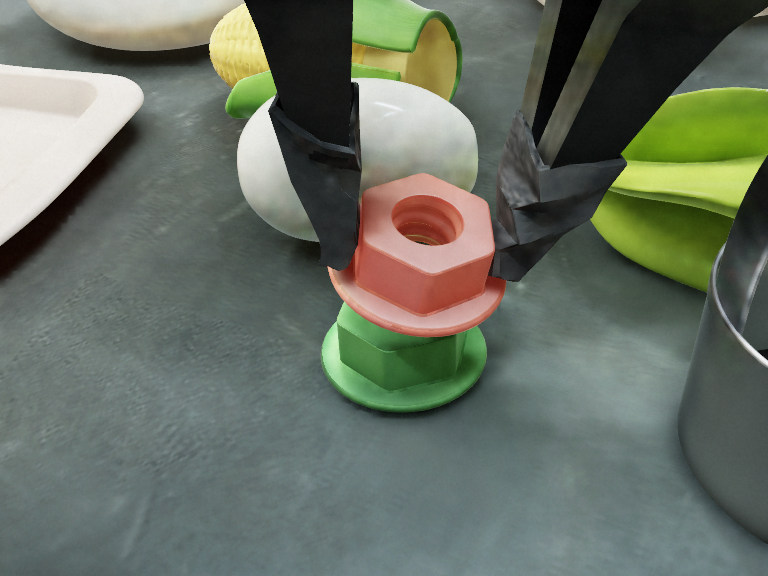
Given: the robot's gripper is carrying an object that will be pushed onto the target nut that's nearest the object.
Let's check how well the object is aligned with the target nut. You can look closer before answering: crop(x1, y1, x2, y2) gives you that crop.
crop(250, 110, 570, 430)
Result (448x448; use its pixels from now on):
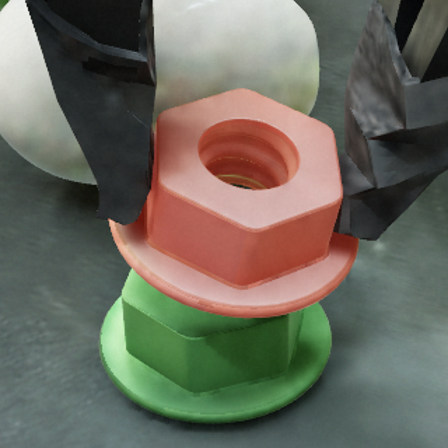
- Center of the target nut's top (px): (212, 274)
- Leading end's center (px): (233, 223)
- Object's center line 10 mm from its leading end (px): (245, 171)
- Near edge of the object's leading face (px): (233, 321)
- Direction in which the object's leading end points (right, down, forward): [-0.13, 0.67, 0.73]
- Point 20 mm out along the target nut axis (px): (207, 156)
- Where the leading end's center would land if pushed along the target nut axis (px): (234, 276)
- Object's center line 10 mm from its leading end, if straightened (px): (231, 162)

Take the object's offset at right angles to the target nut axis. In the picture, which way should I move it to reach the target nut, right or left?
left

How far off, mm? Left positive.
-3.1 mm

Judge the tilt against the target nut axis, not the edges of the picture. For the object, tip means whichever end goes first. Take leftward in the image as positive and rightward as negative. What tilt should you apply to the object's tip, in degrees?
-10°

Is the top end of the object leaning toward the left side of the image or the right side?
Right side

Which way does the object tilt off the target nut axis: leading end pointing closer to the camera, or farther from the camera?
Farther

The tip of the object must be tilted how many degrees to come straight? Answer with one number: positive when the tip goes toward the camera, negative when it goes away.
+10°
